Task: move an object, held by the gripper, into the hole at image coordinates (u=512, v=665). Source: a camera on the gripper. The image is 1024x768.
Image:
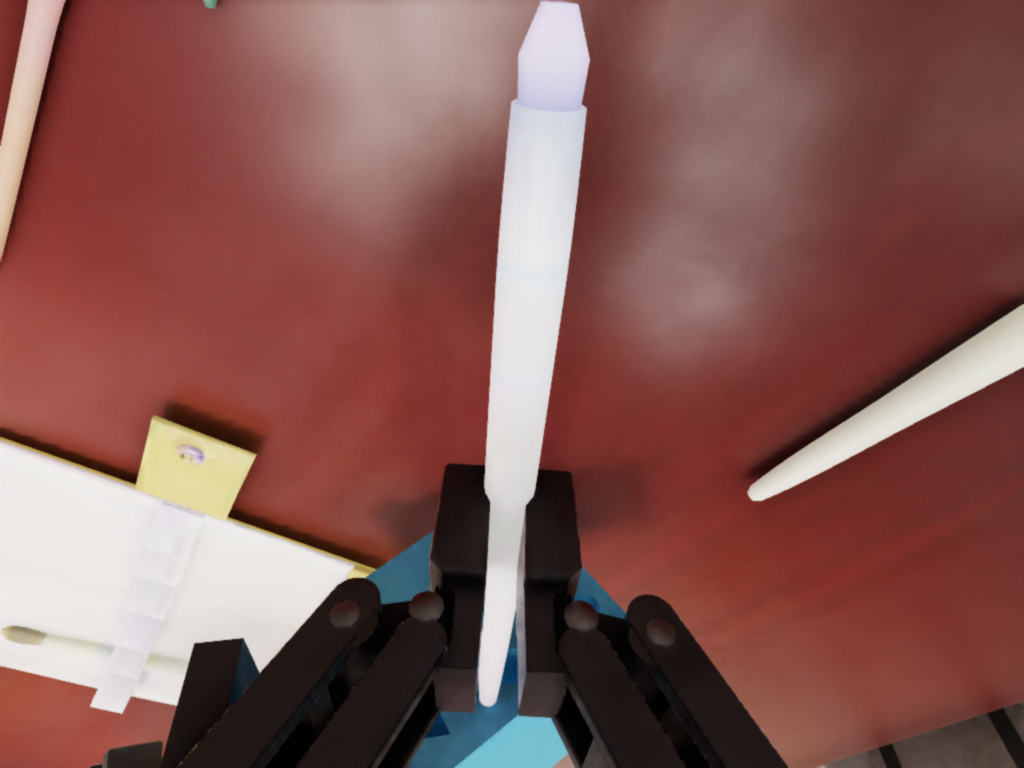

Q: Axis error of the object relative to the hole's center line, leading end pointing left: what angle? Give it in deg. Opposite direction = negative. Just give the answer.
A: 20
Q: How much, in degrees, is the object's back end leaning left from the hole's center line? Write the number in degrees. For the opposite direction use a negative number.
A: -20
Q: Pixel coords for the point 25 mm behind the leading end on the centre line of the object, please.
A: [492, 653]
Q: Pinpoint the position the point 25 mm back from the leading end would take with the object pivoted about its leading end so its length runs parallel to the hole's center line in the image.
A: [454, 652]
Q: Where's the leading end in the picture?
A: [487, 699]
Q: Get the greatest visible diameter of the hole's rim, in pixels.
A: 37
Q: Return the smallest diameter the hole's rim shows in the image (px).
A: 32
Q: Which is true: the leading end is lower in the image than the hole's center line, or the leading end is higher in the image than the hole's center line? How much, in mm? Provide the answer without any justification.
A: 8 mm lower
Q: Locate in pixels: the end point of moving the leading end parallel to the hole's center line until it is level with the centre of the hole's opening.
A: [488, 700]
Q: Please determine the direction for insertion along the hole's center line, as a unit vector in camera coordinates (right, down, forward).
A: [0.27, 0.75, 0.60]
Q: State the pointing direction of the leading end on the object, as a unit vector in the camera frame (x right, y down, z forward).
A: [-0.07, 0.76, 0.65]
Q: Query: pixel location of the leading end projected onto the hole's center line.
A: [512, 664]
